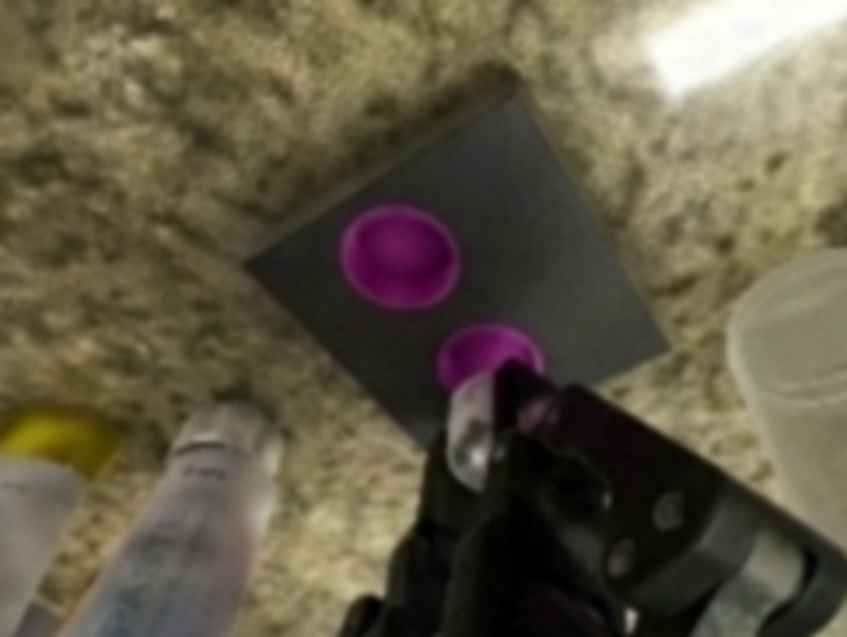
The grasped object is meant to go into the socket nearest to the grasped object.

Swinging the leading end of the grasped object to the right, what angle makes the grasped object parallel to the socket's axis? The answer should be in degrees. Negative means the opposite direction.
3
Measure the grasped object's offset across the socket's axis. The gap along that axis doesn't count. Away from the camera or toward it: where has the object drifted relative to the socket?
Away from it
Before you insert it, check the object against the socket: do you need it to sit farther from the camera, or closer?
Closer
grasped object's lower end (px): x=498, y=410
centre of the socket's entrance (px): x=489, y=368
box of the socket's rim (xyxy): [440, 329, 537, 403]
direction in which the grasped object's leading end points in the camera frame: [-0.04, -0.50, 0.86]
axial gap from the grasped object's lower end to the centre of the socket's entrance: 16.3 mm
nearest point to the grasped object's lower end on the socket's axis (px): x=486, y=402
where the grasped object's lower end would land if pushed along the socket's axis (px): x=499, y=374
